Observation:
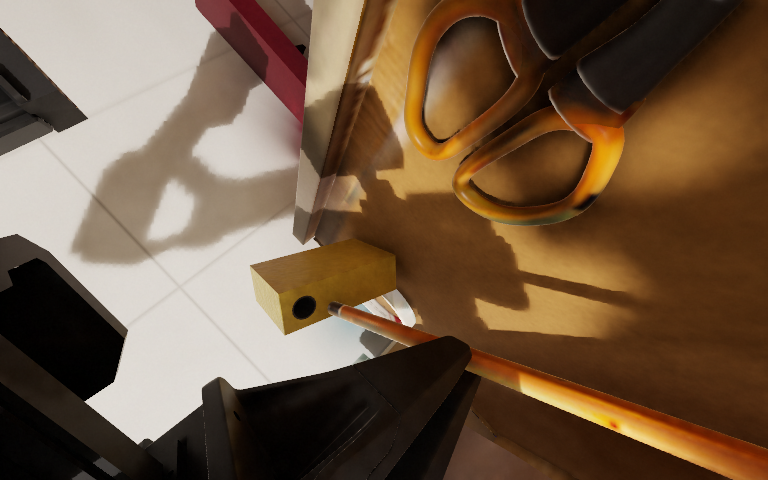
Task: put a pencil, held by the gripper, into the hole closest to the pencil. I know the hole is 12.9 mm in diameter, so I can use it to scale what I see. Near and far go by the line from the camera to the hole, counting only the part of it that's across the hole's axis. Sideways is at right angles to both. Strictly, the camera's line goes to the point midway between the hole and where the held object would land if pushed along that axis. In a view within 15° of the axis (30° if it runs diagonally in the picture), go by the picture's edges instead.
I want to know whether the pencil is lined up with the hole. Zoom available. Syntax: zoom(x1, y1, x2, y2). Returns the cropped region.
zoom(280, 240, 380, 340)
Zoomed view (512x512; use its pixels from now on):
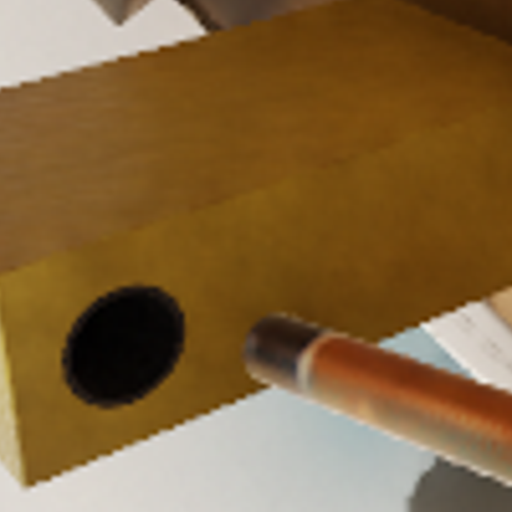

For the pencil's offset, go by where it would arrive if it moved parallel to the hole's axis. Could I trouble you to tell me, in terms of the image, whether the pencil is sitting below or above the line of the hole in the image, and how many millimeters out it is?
Above, 10 mm

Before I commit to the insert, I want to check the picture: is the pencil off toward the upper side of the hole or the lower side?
It's off toward the upper side in the picture.

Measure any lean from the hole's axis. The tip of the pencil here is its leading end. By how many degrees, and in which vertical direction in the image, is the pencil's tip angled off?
9.6° down

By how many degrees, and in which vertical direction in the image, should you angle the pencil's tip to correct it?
9.6° up

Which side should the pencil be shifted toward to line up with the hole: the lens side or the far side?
the lens side
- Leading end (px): (265, 344)
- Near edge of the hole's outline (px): (88, 316)
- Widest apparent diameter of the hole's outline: 121 px
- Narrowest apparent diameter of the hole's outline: 91 px
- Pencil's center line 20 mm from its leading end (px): (371, 384)
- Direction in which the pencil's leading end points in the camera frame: [-0.66, -0.04, 0.75]
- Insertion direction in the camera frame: [-0.62, -0.23, 0.75]
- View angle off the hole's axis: 35.6°
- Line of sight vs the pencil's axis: 34.6°
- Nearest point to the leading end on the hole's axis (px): (184, 401)
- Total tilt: 11.5°
